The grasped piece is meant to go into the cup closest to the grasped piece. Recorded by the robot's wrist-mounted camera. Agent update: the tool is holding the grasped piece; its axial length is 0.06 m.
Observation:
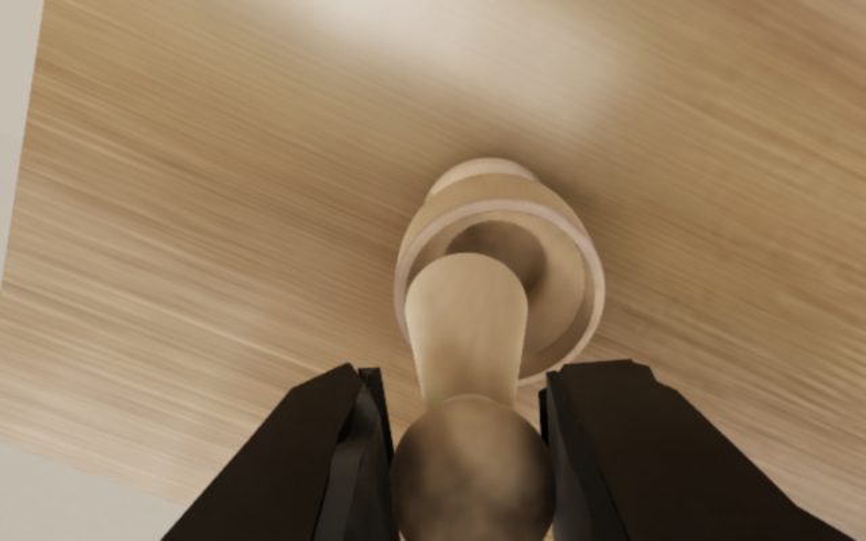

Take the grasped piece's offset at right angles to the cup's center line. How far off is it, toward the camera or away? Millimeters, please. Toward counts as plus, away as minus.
+4.0 mm
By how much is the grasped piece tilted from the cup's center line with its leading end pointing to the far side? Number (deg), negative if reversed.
1.9
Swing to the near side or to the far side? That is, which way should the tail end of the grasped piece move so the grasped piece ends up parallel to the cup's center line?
Far side
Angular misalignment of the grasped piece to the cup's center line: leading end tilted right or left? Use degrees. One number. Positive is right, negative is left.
0.0
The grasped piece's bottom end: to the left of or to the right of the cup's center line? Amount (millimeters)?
Left, 7.1 mm
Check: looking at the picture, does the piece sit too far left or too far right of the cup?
Too far left
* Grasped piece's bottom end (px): (466, 309)
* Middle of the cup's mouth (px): (498, 301)
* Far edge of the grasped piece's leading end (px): (472, 362)
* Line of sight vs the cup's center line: 26.3 degrees
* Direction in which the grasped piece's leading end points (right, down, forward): [0.04, -0.36, 0.93]
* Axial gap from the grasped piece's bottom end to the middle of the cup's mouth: 10.7 mm
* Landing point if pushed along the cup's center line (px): (465, 288)
